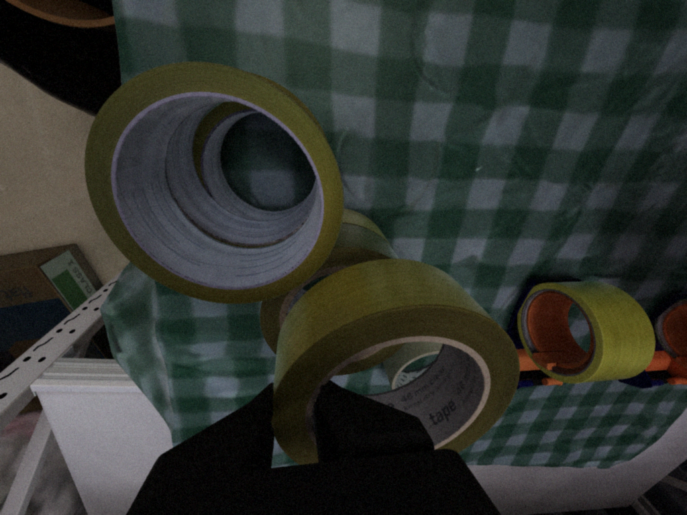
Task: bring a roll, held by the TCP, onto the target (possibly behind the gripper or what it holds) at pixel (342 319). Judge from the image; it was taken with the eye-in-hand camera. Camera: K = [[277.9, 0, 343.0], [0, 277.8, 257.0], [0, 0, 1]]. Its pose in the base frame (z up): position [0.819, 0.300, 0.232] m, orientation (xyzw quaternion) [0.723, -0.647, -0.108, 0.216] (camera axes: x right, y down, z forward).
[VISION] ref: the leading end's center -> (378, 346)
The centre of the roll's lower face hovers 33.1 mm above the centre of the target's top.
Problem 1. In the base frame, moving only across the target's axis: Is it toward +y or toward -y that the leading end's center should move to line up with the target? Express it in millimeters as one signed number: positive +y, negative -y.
16.1
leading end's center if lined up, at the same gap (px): (349, 356)
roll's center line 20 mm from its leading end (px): (388, 374)
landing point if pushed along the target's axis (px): (367, 311)
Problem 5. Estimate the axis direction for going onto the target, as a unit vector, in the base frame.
[0.00, 0.00, -1.00]
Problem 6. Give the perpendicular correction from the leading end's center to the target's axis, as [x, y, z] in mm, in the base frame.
[-8.3, 16.1, 0.0]
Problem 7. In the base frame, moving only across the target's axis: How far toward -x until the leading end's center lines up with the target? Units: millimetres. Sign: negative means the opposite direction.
8.3
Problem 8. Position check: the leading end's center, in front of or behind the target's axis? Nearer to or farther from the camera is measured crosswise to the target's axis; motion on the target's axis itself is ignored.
in front
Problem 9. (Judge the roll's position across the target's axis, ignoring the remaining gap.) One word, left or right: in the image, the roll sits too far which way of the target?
right
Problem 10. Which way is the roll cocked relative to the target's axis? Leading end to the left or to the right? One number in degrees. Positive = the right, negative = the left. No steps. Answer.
-1
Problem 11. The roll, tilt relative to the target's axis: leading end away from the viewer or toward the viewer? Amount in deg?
away, 1°
